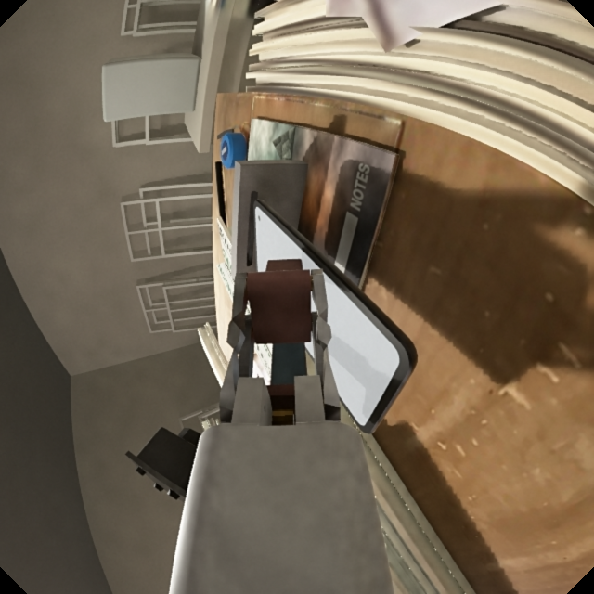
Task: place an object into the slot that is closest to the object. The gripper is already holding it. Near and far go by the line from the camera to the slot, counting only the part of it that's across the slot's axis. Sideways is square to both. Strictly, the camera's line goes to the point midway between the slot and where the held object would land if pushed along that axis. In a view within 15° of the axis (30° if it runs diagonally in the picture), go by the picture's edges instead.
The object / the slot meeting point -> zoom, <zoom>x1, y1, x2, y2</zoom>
<zoom>180, 180, 490, 490</zoom>
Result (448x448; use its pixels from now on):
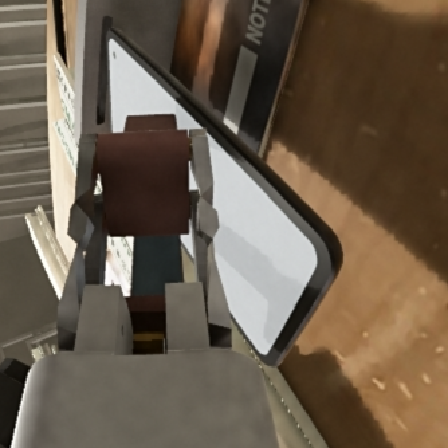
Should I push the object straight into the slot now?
No. Swing the object's rear end 4° to the far side, pivoting on its leading end. Twist it 5° clockwise, as seen from its rear end. Move the object 3.9 mm to the far side. Then slide it straight in.
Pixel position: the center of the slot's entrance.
[103, 74]
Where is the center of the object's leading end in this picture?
[111, 84]
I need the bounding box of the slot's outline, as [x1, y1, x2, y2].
[95, 15, 112, 125]
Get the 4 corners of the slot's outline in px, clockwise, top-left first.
[102, 16], [112, 15], [104, 123], [95, 125]
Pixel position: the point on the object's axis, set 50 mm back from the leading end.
[143, 124]
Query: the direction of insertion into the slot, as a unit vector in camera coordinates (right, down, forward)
[-0.49, -0.62, 0.62]
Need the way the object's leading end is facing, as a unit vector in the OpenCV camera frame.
[-0.45, -0.59, 0.67]
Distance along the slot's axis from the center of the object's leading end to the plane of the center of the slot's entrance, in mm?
20.7 mm
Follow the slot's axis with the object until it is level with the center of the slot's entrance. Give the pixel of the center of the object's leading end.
[100, 70]
